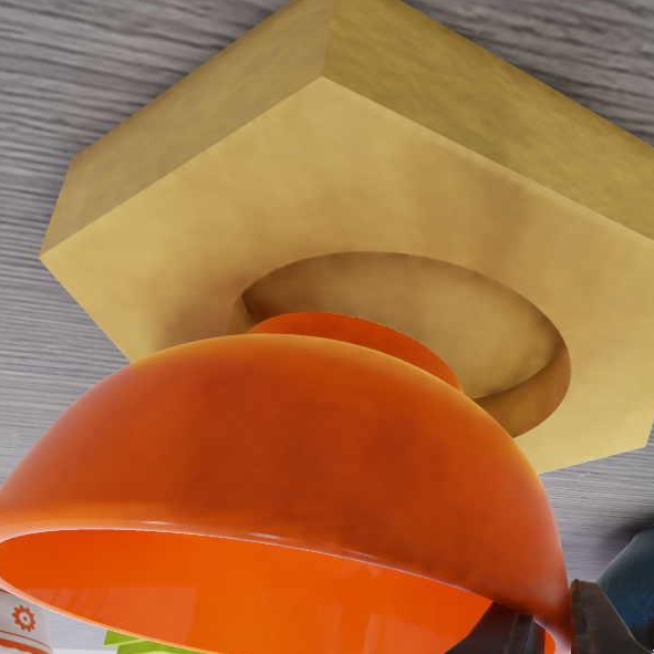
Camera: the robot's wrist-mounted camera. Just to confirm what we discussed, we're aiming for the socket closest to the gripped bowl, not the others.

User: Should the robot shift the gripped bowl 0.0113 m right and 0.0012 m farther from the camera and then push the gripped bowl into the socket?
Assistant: No. Tilt the gripped bowl's back end 5.3 deg right, pivoting on its leading end. Then make that move, and slide it straight in.
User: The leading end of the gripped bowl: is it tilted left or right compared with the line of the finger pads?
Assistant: right
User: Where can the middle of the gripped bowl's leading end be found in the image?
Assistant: (356, 381)
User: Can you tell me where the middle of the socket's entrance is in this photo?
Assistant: (405, 374)
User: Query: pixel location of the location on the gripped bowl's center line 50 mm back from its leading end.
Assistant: (310, 583)
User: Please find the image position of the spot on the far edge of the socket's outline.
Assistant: (394, 451)
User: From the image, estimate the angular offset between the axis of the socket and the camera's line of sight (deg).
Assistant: 56.0 deg
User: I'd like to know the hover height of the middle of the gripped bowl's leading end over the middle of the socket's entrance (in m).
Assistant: 0.0048 m
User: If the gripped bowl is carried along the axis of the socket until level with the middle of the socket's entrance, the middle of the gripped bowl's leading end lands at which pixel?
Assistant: (358, 364)
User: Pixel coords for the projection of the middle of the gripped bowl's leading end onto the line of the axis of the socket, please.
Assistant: (404, 390)
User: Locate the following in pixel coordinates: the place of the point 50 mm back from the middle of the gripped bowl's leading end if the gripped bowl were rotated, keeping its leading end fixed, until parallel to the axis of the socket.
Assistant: (333, 583)
